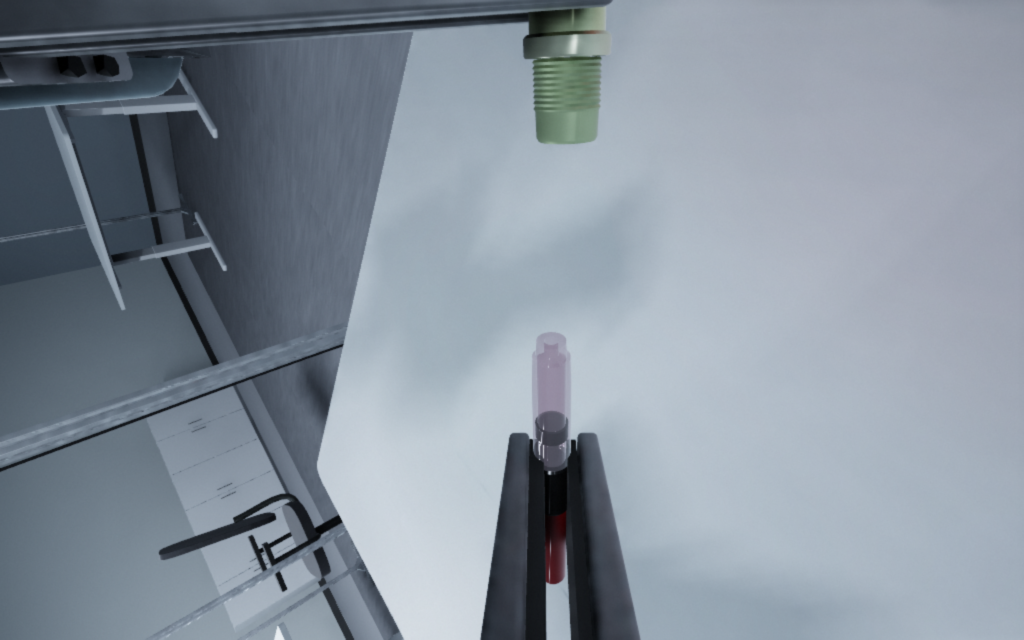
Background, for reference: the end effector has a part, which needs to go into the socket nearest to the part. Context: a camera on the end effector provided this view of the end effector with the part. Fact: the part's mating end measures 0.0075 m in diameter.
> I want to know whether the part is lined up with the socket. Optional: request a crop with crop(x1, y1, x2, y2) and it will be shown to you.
crop(280, 80, 830, 630)
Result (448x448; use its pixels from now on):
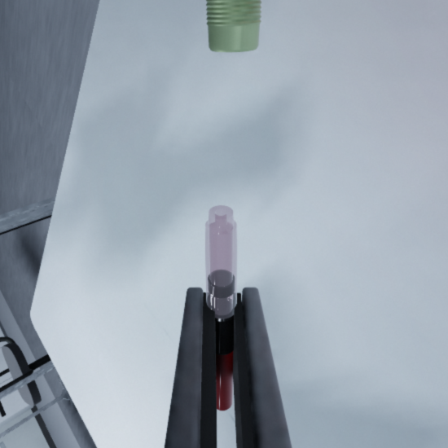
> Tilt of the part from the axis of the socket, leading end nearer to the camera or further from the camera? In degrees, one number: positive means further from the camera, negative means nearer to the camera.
-6
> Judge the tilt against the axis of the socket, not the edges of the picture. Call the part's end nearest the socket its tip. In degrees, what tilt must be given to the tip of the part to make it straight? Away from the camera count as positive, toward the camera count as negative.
+6°
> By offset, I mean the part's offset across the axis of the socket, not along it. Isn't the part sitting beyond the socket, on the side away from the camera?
Yes
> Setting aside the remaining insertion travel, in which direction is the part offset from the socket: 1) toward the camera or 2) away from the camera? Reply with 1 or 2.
2
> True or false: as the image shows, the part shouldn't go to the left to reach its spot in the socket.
True
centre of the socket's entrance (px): [233, 49]
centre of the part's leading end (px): [220, 212]
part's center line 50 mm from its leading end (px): [221, 358]
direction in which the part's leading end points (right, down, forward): [-0.05, -0.84, -0.53]
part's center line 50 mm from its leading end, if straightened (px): [223, 375]
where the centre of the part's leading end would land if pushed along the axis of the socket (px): [218, 44]
